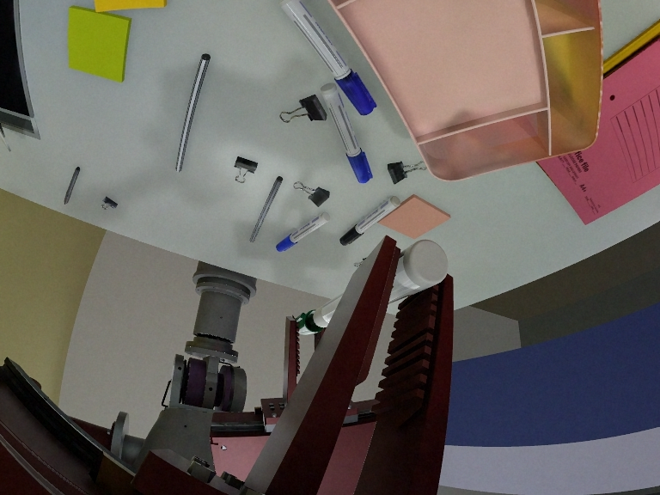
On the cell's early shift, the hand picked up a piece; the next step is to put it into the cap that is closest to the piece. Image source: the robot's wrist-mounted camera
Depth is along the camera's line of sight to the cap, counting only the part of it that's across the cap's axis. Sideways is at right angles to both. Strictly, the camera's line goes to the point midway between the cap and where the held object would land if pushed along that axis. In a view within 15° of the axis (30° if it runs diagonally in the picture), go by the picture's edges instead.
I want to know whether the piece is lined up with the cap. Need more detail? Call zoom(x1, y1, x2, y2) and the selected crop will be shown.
zoom(260, 280, 360, 380)
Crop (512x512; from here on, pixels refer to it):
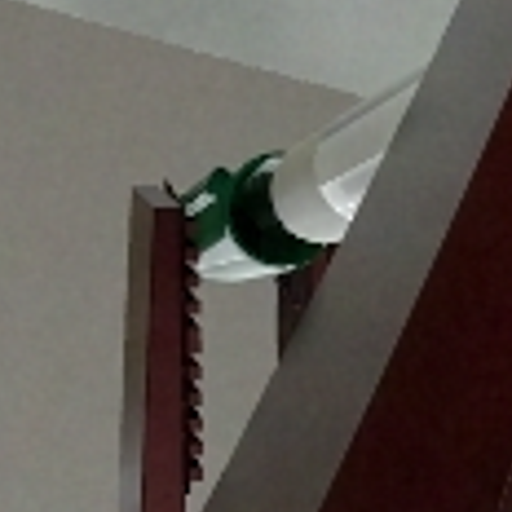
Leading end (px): (321, 192)
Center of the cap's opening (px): (282, 209)
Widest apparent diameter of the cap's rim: 107 px
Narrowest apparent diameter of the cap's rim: 102 px
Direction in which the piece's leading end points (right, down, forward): [-0.27, 0.34, 0.90]
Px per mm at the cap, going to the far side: 7.2
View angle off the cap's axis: 15°
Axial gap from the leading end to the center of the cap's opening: 13 mm
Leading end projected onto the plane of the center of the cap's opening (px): (296, 205)

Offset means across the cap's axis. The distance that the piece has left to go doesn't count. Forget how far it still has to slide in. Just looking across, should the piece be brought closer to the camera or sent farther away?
closer

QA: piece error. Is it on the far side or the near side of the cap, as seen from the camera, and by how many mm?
Far side, 2 mm
